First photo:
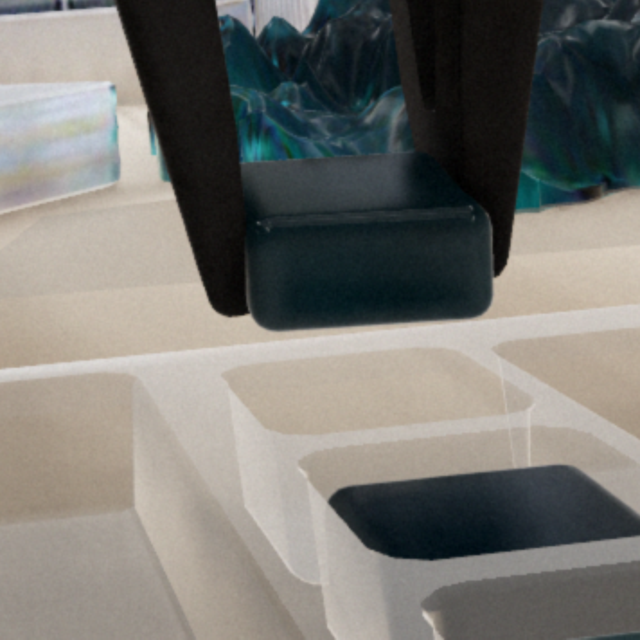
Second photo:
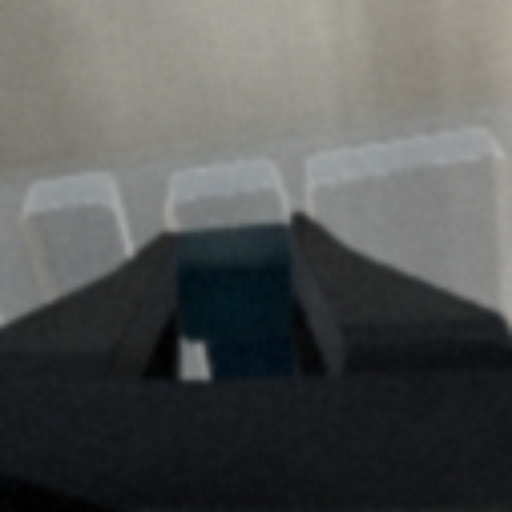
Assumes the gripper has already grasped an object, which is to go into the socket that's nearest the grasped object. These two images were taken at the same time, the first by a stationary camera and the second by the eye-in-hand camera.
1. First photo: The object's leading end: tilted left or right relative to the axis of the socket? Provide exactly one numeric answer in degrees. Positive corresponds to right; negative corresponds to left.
-2.2
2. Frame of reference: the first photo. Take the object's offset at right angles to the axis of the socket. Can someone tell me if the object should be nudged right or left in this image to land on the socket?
It should be nudged right.
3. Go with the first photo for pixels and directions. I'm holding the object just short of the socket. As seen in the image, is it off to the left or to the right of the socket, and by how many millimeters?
To the left, 0.8 mm
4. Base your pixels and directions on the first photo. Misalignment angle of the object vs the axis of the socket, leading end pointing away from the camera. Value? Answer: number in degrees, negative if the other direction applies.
8.4
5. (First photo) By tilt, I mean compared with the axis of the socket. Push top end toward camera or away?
away
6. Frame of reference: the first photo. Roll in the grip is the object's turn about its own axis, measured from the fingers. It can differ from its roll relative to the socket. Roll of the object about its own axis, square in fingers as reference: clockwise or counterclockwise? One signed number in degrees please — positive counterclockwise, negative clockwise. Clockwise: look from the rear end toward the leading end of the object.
1.5
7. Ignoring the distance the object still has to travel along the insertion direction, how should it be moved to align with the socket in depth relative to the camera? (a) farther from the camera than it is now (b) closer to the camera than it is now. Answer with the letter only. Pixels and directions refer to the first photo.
b
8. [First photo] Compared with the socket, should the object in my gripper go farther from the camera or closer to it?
It should go closer to the camera.
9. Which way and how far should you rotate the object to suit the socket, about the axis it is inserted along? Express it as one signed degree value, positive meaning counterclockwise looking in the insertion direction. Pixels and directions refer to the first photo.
+5.8°
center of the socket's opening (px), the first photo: [369, 387]
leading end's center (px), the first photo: [352, 290]
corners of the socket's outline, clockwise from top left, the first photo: [217, 368], [445, 344], [546, 408], [277, 438]
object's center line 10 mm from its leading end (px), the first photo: [348, 181]
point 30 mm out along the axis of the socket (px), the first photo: [342, 42]
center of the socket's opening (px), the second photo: [233, 248]
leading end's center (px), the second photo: [233, 263]
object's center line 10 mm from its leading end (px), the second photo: [237, 304]
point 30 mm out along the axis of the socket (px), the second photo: [244, 354]
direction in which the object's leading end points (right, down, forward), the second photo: [-0.12, -0.59, 0.80]
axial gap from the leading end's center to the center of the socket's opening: 7.9 mm
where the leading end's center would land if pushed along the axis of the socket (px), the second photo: [230, 237]
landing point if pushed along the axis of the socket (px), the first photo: [359, 380]
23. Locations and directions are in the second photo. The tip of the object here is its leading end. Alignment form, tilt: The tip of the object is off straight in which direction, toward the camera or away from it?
The tip is off straight by 8.7° toward the camera.
